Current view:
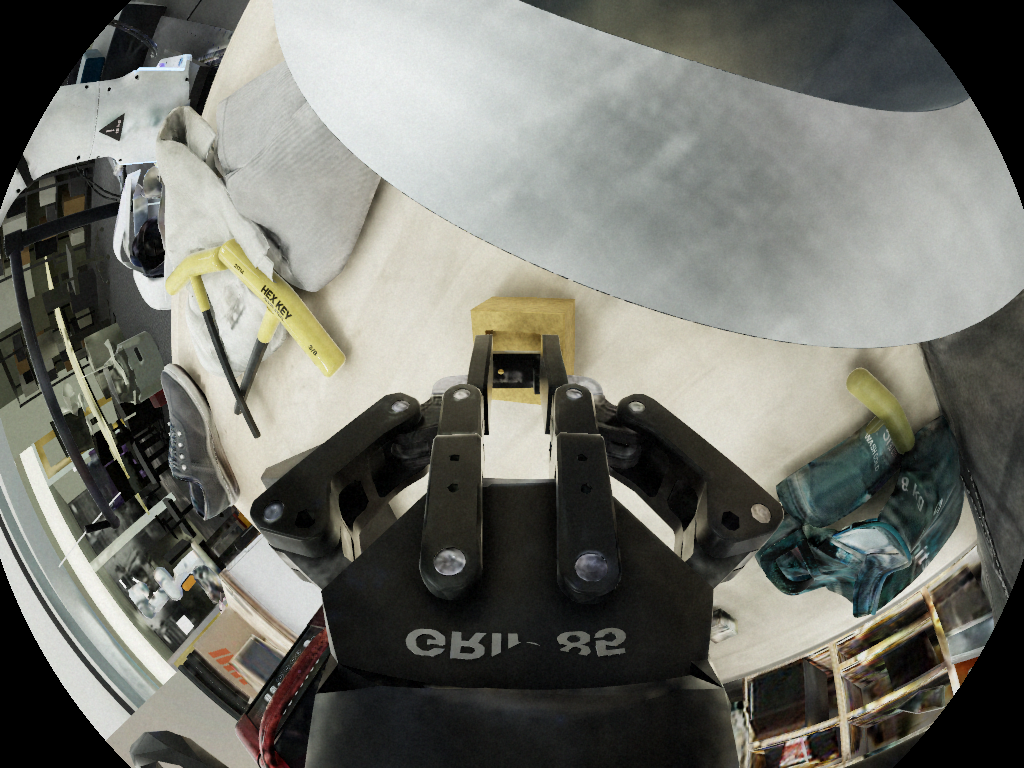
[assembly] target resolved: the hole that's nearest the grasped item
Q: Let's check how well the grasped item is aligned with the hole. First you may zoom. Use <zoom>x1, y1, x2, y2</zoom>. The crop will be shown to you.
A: <zoom>470, 320, 590, 440</zoom>
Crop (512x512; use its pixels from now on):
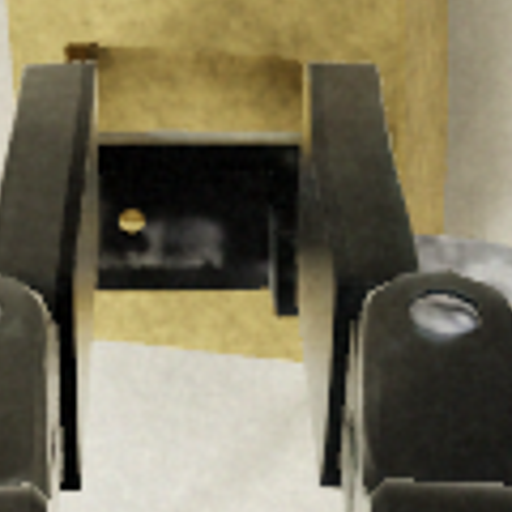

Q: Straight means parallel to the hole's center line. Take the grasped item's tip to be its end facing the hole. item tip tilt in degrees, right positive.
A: -18.6

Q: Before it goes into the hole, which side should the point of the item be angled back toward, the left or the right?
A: It should be angled back toward the right.

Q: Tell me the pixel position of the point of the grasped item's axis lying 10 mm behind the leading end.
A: (197, 247)

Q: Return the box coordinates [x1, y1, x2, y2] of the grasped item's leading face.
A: [77, 126, 310, 288]

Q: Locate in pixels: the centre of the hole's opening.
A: (185, 140)

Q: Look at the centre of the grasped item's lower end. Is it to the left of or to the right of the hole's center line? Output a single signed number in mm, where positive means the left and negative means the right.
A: -5.0

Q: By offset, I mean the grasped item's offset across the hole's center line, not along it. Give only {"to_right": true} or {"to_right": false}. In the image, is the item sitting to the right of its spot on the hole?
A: {"to_right": true}

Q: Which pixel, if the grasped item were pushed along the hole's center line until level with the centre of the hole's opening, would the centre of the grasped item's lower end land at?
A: (230, 164)

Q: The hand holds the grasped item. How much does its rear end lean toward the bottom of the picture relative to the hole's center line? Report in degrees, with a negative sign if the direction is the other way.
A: -3.0

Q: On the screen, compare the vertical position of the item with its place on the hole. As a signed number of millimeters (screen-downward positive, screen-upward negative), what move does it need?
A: -2.1 mm

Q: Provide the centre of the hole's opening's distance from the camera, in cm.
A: 17.1 cm

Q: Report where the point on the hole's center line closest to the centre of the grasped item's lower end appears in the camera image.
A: (147, 183)

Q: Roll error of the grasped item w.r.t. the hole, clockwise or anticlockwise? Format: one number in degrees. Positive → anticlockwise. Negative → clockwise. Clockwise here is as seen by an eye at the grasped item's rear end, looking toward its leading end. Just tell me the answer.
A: -1.5

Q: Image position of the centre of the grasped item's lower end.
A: (195, 209)

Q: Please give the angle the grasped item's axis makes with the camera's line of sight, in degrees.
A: 21.2 deg

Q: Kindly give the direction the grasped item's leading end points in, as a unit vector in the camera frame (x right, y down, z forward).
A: [-0.01, -0.40, 0.92]
